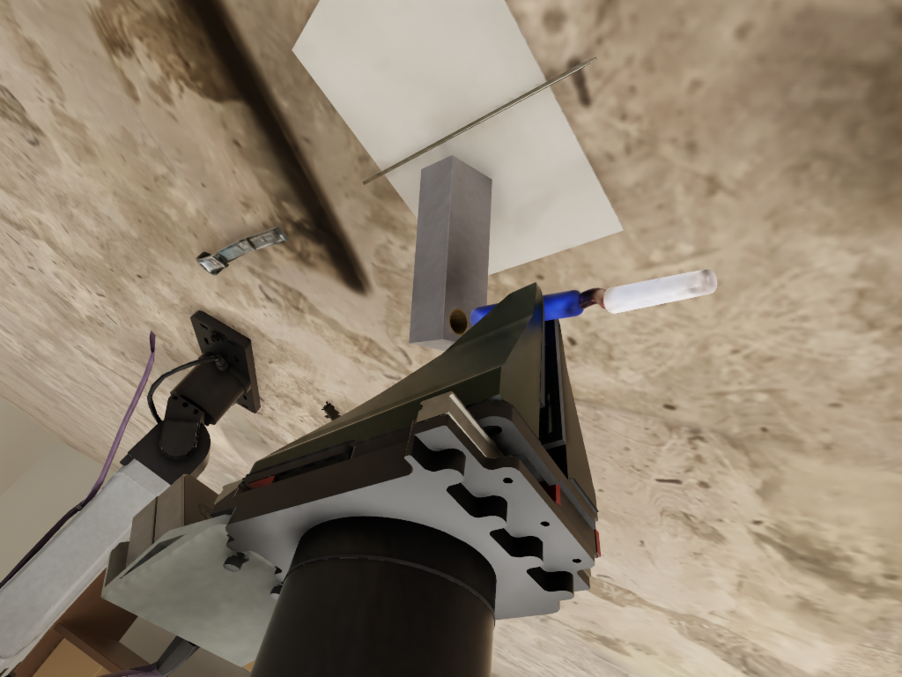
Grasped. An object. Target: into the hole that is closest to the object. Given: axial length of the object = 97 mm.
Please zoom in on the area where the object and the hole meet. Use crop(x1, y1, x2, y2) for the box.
crop(410, 260, 510, 360)
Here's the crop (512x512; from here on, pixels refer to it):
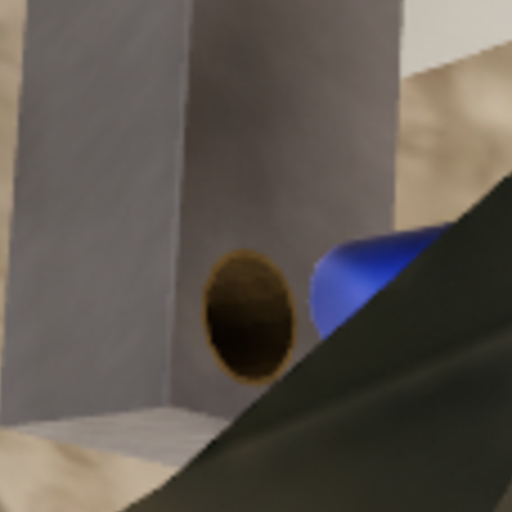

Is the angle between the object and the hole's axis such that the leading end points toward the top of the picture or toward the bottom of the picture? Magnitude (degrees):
1° down

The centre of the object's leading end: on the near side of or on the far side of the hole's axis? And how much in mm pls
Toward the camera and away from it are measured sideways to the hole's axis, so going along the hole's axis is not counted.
3 mm to the near side

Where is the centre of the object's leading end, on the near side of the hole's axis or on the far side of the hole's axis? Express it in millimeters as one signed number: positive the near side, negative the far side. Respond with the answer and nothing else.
+3

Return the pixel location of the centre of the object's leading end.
(332, 304)

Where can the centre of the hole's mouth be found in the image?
(250, 317)

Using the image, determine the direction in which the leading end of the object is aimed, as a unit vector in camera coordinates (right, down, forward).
[-0.72, 0.11, 0.69]

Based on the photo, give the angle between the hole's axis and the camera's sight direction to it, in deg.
48

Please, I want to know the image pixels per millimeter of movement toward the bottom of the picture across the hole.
11.4

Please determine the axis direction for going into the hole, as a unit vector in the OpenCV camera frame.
[-0.72, 0.09, 0.69]

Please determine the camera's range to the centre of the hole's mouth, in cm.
23.1 cm

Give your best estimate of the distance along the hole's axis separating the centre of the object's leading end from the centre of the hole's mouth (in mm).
12

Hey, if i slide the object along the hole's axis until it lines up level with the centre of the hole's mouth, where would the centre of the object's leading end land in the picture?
(229, 320)
